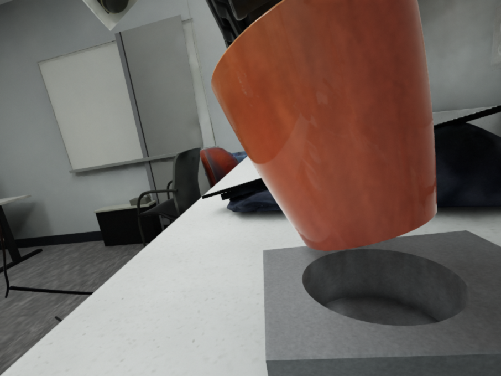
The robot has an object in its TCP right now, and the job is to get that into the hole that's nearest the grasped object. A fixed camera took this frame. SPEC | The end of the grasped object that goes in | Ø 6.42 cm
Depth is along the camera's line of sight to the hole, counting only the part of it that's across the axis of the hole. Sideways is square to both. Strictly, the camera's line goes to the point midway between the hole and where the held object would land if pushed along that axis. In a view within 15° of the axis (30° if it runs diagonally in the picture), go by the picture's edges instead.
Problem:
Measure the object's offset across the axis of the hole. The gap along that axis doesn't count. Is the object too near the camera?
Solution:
Yes
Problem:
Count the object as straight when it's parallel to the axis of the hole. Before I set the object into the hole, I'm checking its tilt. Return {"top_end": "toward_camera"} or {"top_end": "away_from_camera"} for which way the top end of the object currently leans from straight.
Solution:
{"top_end": "away_from_camera"}
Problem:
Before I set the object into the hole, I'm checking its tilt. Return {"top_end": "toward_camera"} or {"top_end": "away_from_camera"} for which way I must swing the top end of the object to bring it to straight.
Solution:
{"top_end": "toward_camera"}
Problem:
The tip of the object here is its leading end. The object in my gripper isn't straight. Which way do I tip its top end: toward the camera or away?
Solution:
Toward the camera.
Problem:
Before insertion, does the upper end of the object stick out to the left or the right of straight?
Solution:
left
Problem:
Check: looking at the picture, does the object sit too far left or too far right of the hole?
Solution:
Too far left
